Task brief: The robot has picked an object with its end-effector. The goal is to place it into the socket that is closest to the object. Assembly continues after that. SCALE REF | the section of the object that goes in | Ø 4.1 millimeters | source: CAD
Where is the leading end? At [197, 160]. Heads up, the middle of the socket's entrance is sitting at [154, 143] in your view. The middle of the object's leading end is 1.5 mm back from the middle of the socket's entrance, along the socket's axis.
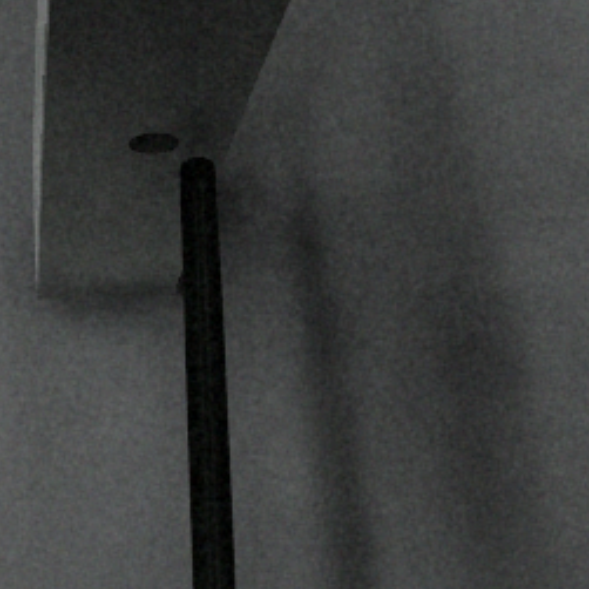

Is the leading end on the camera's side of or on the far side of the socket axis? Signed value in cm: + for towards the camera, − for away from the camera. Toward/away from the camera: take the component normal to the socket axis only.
-0.21
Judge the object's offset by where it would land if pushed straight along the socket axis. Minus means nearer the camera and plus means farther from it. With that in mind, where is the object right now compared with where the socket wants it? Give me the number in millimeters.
+2.1 mm
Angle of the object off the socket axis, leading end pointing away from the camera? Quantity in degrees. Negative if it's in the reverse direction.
1
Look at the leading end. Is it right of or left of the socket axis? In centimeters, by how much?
Right, 0.45 cm
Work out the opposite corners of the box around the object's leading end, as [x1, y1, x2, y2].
[178, 152, 215, 167]
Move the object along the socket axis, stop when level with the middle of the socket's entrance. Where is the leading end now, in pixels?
[196, 149]
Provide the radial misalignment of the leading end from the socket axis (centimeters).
0.49 cm
